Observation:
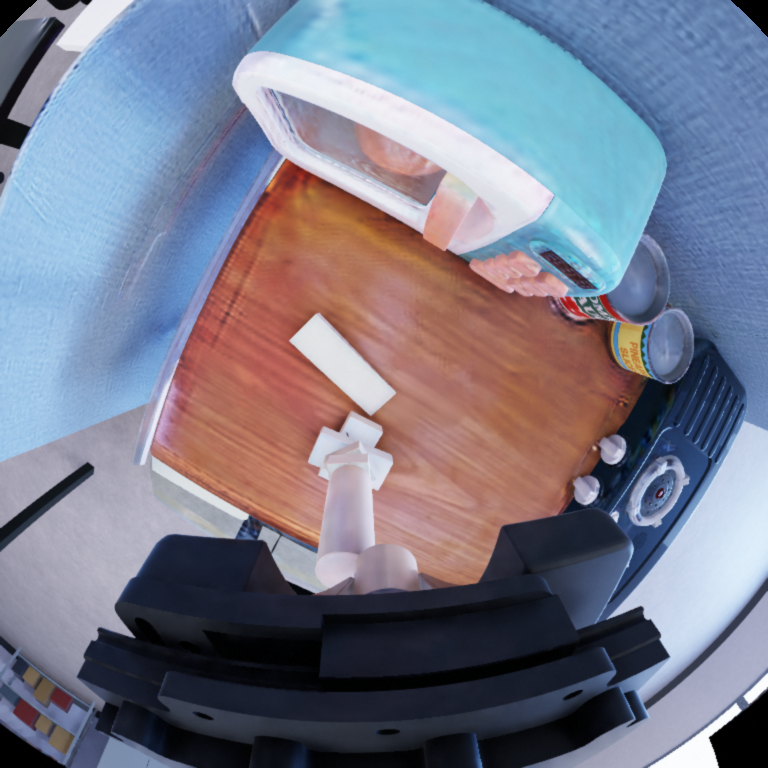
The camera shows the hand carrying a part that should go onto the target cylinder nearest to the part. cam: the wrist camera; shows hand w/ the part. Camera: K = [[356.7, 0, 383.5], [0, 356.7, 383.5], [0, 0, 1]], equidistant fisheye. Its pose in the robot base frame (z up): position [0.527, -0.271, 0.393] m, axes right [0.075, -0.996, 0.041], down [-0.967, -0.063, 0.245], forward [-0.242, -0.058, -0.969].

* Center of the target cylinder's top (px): (345, 573)
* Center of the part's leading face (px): (385, 566)
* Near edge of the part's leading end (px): (386, 542)
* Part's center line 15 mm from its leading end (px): (386, 587)
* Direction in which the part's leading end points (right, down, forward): [-0.03, -0.18, 0.98]
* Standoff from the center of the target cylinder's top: 1.9 mm
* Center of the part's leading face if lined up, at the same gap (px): (345, 576)
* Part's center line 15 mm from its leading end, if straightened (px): (386, 588)
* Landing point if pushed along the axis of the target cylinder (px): (385, 564)
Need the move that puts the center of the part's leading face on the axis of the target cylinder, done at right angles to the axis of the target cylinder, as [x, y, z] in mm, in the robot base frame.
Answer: [-7.9, 18.7, 0.0]
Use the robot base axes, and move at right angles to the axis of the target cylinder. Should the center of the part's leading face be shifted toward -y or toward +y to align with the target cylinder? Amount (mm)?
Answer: +y, 18.7 mm
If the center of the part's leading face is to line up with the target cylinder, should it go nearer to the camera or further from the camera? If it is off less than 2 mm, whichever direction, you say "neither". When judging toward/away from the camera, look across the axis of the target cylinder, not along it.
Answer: Further
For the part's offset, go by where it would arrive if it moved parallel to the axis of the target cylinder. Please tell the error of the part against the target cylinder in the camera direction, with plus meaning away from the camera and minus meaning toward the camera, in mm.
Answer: -7.0 mm
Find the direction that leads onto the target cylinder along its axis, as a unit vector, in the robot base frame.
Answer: [0.00, 0.00, -1.00]
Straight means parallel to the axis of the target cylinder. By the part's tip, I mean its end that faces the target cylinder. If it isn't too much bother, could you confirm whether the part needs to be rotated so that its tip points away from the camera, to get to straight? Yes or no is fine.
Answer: No
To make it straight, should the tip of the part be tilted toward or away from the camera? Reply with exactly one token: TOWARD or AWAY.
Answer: TOWARD
